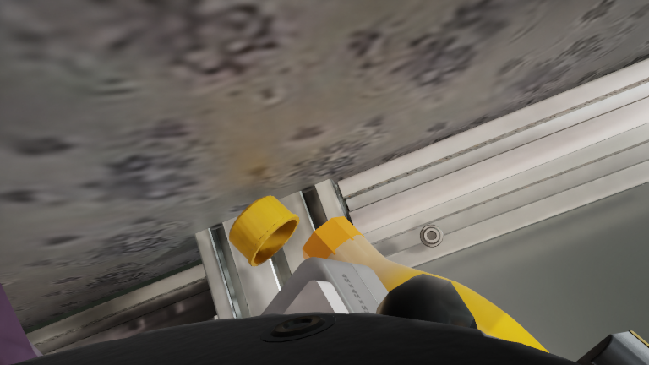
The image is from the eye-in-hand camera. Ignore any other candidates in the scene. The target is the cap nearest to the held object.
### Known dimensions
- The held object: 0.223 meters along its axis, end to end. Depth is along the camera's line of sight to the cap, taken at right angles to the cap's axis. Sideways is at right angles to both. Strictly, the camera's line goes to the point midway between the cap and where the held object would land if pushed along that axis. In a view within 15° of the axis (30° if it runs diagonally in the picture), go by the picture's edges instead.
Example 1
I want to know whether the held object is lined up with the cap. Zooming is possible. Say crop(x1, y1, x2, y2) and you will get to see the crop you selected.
crop(220, 120, 400, 300)
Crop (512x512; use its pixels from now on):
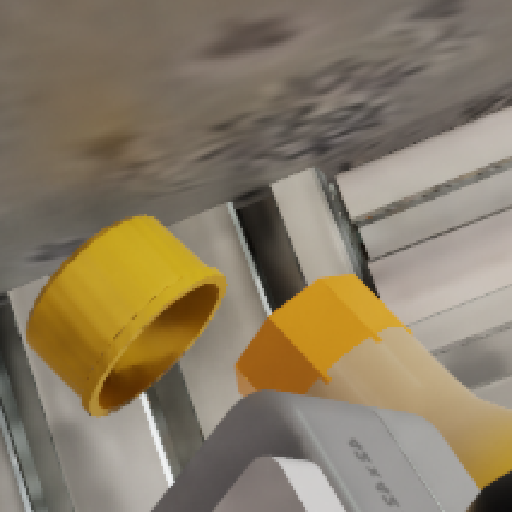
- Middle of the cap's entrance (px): (159, 346)
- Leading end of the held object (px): (295, 332)
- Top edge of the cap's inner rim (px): (217, 285)
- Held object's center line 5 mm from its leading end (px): (315, 353)
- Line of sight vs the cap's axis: 74.7°
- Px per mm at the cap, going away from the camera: 1.6
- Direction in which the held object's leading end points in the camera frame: [-0.64, -0.64, 0.43]
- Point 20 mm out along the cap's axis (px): (243, 426)
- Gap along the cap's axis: 17 mm
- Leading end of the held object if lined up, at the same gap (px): (229, 413)
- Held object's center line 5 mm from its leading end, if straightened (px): (317, 352)
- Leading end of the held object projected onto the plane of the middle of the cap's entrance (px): (223, 265)
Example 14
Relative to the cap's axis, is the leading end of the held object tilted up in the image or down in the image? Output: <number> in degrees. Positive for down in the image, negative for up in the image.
-4.9
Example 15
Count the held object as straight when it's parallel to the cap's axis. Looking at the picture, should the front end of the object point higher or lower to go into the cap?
lower
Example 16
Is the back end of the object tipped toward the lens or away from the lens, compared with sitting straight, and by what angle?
Toward the lens, 9.1°
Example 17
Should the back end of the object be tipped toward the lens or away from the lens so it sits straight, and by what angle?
Away from the lens, 9.1°
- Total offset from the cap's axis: 18 mm
